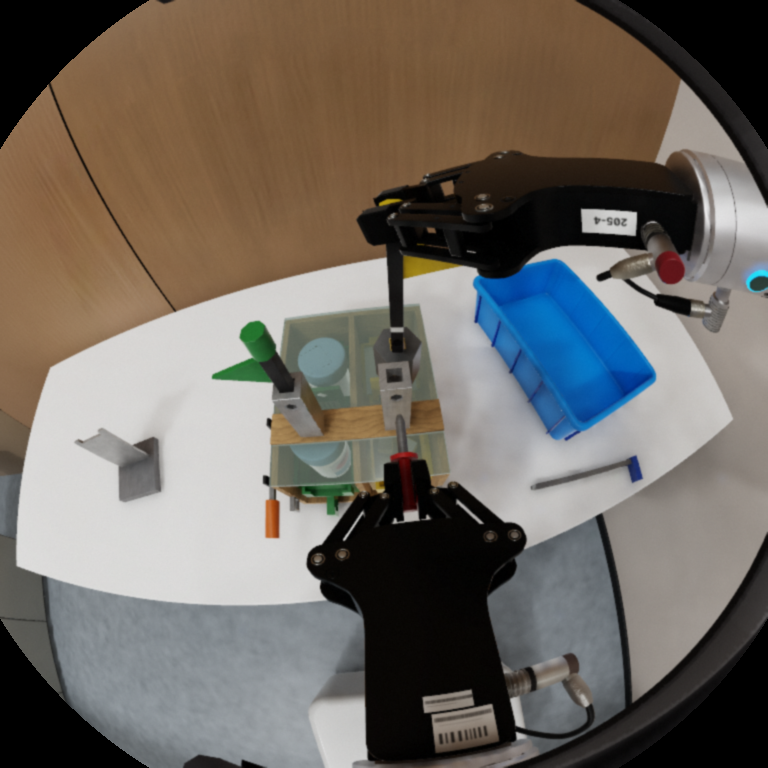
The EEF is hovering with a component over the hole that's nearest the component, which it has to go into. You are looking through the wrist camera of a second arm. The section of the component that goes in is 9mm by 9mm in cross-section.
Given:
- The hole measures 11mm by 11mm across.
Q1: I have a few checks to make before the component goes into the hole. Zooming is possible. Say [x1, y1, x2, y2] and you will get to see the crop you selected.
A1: [350, 290, 450, 390]
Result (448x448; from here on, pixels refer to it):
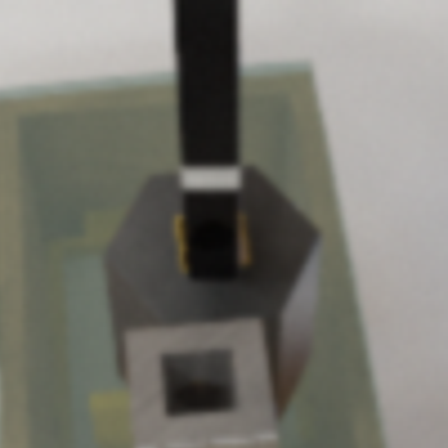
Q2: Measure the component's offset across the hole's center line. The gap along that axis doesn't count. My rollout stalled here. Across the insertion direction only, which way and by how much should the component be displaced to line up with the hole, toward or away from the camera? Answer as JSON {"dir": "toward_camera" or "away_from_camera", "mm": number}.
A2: {"dir": "away_from_camera", "mm": 5.9}
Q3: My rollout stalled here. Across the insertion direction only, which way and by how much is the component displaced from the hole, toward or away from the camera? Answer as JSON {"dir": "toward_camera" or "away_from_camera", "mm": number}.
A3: {"dir": "toward_camera", "mm": 5.9}
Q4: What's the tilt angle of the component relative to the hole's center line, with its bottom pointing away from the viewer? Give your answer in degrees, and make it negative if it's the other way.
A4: -1
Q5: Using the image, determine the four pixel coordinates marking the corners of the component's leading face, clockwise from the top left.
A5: [190, 247], [236, 246], [236, 283], [190, 284]
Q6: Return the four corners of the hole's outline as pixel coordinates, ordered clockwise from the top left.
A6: [178, 219], [239, 213], [247, 262], [185, 268]
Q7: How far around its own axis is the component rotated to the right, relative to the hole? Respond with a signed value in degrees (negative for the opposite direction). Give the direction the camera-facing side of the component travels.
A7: -6
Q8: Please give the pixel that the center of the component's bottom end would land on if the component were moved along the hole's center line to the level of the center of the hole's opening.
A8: [213, 268]
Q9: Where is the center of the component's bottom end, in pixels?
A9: [213, 265]
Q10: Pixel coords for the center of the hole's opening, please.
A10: [212, 240]
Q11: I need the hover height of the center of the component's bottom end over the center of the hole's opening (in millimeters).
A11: 0.8 mm
